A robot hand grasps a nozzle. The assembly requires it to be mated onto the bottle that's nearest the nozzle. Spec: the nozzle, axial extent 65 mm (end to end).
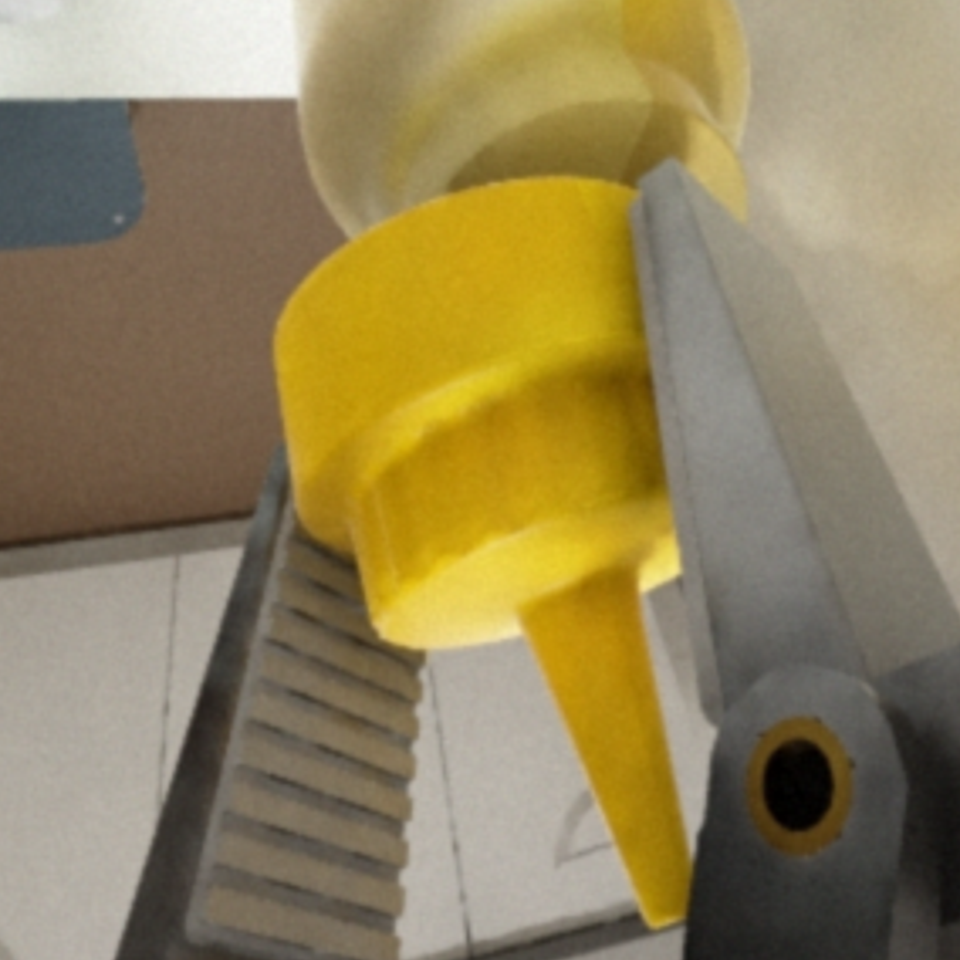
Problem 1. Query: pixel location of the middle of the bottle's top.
(589, 247)

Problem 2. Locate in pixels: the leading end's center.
(490, 313)

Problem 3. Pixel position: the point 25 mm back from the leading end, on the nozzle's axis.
(547, 498)

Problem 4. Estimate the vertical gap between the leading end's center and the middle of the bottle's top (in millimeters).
13.3

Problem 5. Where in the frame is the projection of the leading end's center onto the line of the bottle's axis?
(616, 310)

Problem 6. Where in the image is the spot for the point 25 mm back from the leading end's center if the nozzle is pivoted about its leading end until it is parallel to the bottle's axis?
(534, 473)

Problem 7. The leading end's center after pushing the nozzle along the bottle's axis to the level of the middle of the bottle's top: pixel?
(472, 247)

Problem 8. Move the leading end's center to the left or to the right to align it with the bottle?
Right

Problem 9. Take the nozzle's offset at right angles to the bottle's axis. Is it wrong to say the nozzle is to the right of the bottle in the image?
Yes

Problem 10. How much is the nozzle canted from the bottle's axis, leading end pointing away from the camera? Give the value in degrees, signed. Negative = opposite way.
-15

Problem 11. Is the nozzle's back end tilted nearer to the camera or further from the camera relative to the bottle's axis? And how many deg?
15 deg further

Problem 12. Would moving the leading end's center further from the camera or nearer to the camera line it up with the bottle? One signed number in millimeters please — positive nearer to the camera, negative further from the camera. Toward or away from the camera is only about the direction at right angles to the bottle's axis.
-7.3

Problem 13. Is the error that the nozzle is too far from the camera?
No

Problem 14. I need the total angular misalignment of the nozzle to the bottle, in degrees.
15

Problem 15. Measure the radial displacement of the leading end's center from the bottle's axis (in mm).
17.2
